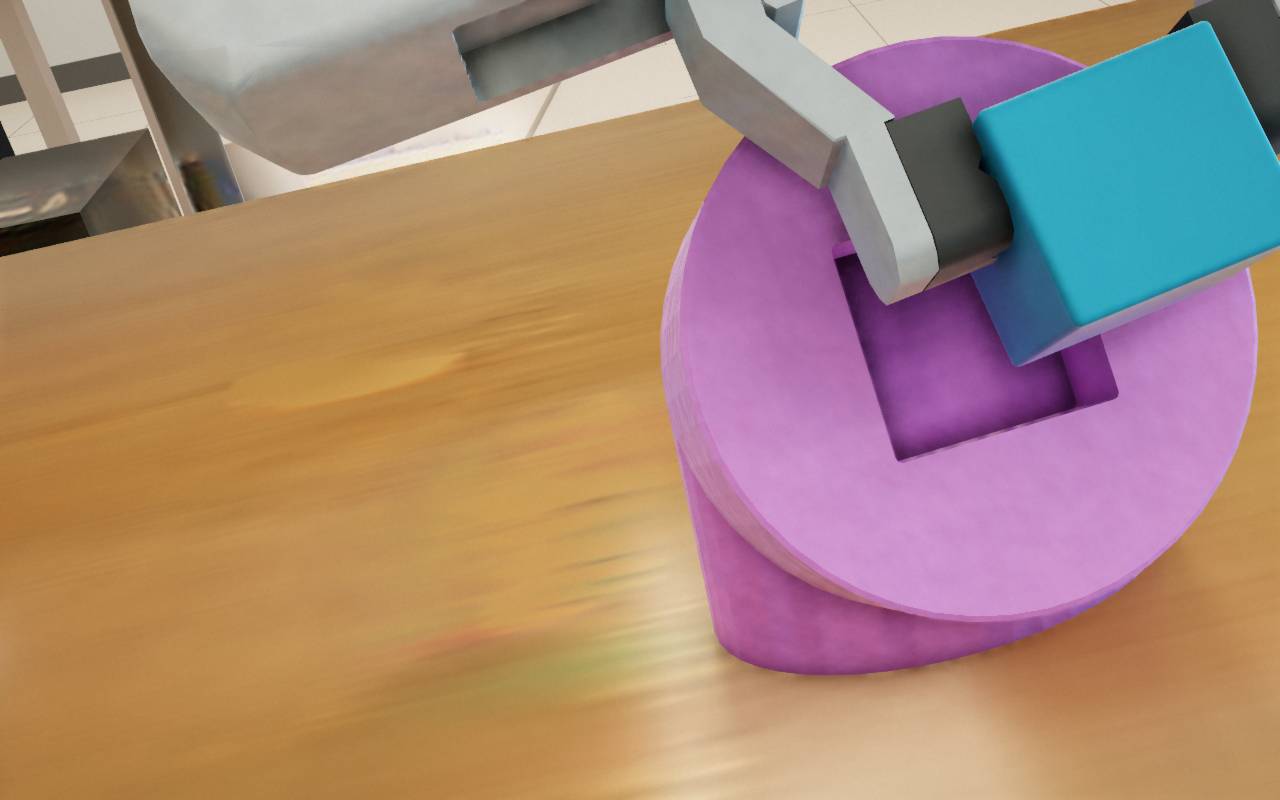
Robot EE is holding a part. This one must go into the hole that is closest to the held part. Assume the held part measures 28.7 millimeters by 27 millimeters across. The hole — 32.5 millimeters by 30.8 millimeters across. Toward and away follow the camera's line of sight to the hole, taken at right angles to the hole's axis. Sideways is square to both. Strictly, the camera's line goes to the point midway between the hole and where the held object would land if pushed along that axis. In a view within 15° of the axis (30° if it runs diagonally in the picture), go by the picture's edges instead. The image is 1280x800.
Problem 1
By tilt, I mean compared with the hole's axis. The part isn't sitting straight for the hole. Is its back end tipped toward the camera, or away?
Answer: Toward
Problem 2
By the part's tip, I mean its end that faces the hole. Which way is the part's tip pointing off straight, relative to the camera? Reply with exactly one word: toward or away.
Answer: away
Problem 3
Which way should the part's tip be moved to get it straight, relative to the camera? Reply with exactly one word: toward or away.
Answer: toward
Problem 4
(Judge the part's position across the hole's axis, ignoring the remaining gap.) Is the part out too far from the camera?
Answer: Yes
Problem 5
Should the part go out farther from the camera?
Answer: No
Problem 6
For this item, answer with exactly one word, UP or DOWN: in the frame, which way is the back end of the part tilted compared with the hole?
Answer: UP
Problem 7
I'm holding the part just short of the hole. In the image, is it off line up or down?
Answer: up
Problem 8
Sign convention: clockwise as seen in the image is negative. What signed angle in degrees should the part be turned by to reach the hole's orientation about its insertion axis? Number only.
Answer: -5.5
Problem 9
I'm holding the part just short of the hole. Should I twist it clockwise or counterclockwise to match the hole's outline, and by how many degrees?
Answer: Clockwise, 5.5 degrees.
